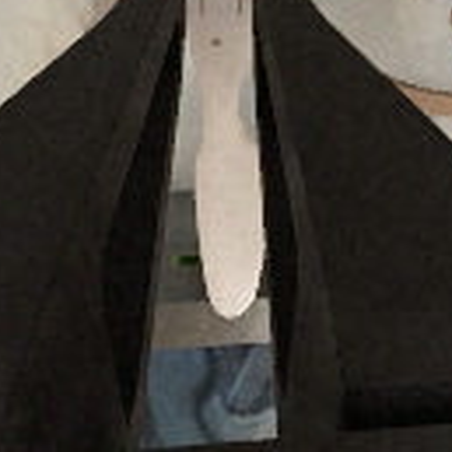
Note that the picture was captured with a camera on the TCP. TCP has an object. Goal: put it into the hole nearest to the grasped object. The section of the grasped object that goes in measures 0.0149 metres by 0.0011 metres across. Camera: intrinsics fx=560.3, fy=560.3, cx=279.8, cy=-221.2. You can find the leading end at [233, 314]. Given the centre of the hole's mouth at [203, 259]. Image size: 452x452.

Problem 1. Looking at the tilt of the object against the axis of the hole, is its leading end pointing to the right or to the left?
right
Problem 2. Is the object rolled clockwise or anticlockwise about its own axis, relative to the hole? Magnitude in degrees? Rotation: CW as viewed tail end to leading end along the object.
anticlockwise, 6.1°
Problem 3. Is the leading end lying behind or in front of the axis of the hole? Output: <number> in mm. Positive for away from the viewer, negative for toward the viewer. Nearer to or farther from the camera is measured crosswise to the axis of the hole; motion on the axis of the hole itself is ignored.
-17.3
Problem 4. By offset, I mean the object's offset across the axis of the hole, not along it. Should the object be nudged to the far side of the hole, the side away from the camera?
Yes
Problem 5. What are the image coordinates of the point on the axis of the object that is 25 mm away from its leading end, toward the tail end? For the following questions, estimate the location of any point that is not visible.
[233, 266]
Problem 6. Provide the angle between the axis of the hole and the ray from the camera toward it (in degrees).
25.9°
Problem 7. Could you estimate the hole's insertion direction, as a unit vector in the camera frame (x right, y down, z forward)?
[-0.09, 0.91, 0.40]
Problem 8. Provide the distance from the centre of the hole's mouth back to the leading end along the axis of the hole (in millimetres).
8.1 mm
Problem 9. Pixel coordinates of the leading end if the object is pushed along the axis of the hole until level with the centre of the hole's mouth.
[232, 329]
